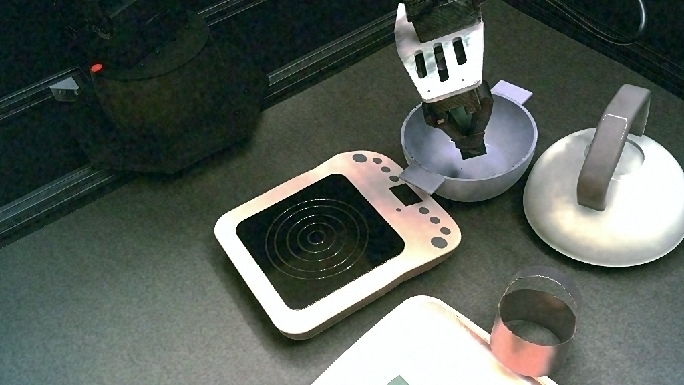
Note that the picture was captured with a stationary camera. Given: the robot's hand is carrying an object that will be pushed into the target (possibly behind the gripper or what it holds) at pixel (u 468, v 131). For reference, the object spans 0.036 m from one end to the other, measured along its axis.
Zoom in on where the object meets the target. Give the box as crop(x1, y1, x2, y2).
crop(360, 50, 610, 300)
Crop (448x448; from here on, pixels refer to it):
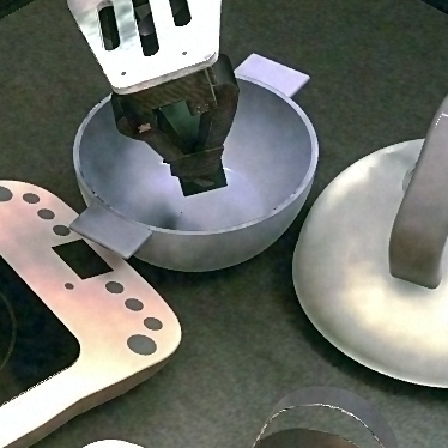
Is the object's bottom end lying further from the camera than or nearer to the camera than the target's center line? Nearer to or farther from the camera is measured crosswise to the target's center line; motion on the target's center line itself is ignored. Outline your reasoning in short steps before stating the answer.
Lower end at (200, 167), target at (193, 146)
Gap along the axis ≈ 2.7 mm
Pushed straight in, it lands at (200, 171)
Its miss has a component of 25.5 px nearer to the camera
Scale that way ≈ 1.38 px/mm
Offset = 25.5 / 1.38 = 18.5 mm
Answer: Nearer
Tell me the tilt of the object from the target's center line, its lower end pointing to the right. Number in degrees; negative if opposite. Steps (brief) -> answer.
Lower end at (200, 167)
30 mm back along its center line: (188, 124)
If it were straight, that would be at (200, 122)
The difference has a component of 11.9 px to the left
At about 2.13 px/mm, that's 11.9 / 2.13 = 5.6 mm
Its top leans asin(5.6 / 30) = 11° that way, so its lower end points to the right
Answer: 11
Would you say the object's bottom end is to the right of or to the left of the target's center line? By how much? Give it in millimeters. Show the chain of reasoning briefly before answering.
Lower end at (200, 167), target at (193, 146)
Gap along the axis ≈ 2.7 mm
Pushed straight in, it lands at (200, 171)
Its miss has a component of 6.2 px to the right
Scale that way ≈ 2.04 px/mm
Offset = 6.2 / 2.04 = 3.0 mm
Answer: Right, 3.0 mm
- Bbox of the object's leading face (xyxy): [173, 137, 228, 198]
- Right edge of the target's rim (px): (312, 144)
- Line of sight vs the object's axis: 46°
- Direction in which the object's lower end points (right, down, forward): [0.31, 0.64, 0.70]
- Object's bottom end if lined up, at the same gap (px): (193, 142)
